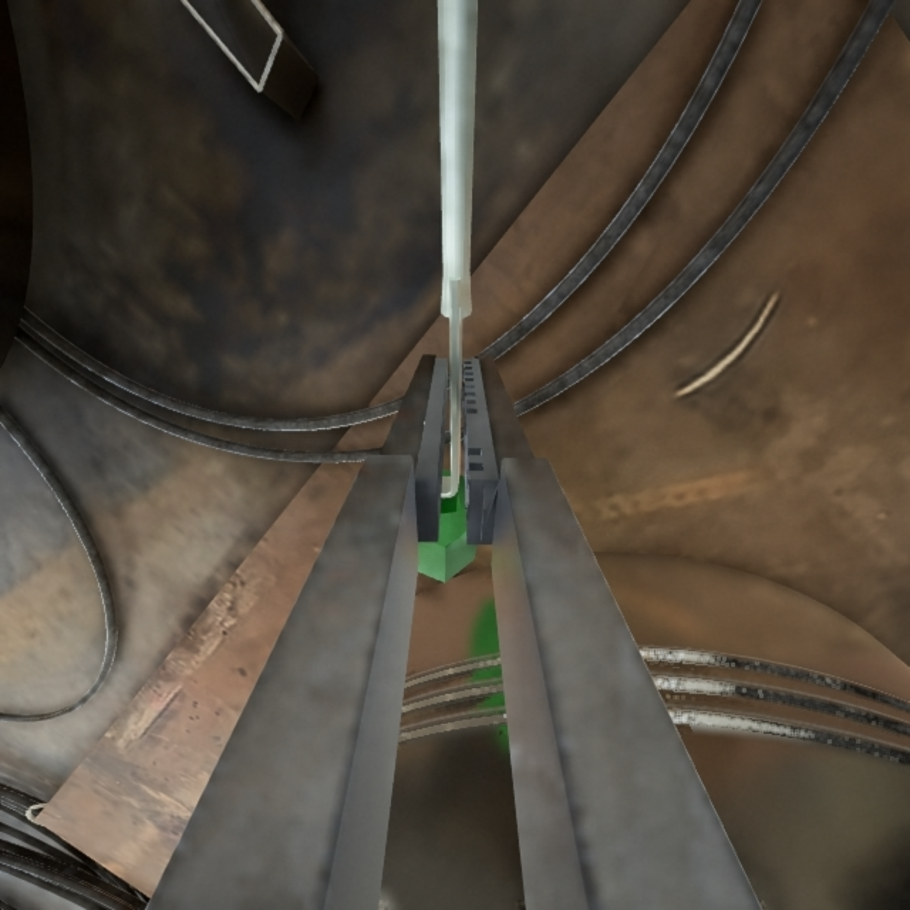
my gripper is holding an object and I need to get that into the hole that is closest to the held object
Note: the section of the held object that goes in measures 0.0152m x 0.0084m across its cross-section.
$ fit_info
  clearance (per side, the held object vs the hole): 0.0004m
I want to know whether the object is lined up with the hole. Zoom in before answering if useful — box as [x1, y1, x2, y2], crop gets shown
[370, 450, 520, 600]
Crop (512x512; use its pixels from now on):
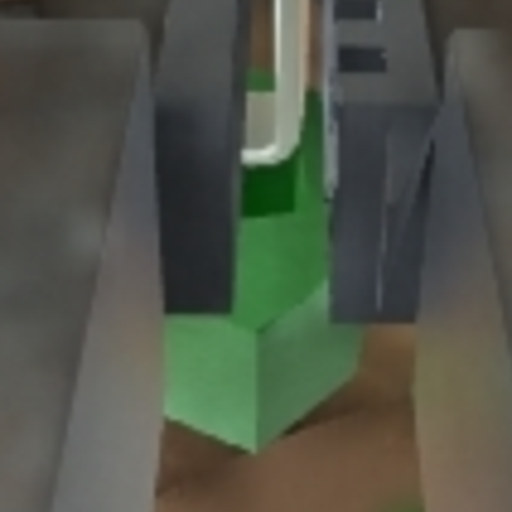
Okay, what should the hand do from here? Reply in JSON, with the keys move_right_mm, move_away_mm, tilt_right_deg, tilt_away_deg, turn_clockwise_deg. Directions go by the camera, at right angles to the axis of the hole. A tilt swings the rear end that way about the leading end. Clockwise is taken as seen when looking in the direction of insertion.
{"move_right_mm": 0.7, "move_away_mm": 3.1, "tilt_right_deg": 1, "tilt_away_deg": -8, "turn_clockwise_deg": -15}
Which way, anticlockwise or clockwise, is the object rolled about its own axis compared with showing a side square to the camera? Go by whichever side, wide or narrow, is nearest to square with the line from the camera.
clockwise
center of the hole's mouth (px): [236, 183]
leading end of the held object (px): [229, 132]
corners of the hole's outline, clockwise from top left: [163, 156], [298, 140], [311, 210], [171, 228]
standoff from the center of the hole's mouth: 1.73 cm
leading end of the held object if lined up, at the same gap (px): [235, 106]
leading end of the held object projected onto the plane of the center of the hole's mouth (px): [231, 207]
